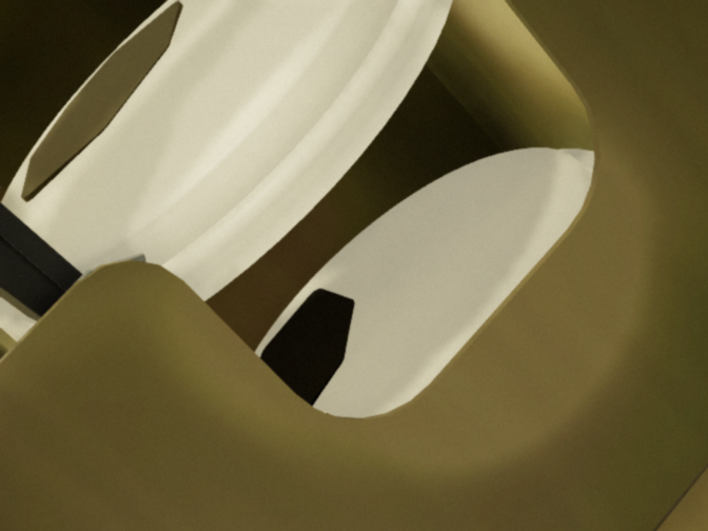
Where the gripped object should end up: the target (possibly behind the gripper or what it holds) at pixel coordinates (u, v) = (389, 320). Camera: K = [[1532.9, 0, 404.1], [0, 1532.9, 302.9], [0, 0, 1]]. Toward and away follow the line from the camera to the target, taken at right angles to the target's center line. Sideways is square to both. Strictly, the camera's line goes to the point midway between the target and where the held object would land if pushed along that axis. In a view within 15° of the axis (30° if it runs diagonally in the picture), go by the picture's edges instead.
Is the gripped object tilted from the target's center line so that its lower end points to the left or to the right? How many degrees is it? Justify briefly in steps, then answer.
Lower end at [223, 137]
10 mm back along its center line: [178, 92]
If it were straight, that would be at [179, 90]
The difference has a component of 2.0 px to the left
At about 6.6 px/mm, that's 2.0 / 6.6 = 0.3 mm
Its top leans asin(0.3 / 10) = 2° that way, so its lower end points to the right
=> 2° right
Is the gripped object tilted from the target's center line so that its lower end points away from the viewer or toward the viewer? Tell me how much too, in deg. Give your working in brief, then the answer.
Lower end at [223, 137]
10 mm back along its center line: [178, 92]
If it were straight, that would be at [179, 90]
The difference has a component of 1.1 px toward the viewer
At about 1.39 px/mm, that's 1.1 / 1.39 = 0.8 mm
Its top leans asin(0.8 / 10) = 5° that way, so its lower end points away from the viewer
=> 5° away
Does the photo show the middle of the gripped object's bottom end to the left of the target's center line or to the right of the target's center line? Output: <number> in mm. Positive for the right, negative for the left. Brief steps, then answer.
Lower end at [223, 137], target at [389, 320]
Gap along the axis ≈ 41.6 mm
Pushed straight on, it lands at [391, 318]
Its miss has a component of 2.1 px to the right
Scale that way ≈ 6.05 px/mm
Offset = 2.1 / 6.05 = 0.3 mm
=> 0.3
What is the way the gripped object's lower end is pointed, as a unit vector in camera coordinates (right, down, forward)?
[0.62, 0.63, 0.47]
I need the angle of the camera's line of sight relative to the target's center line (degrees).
67
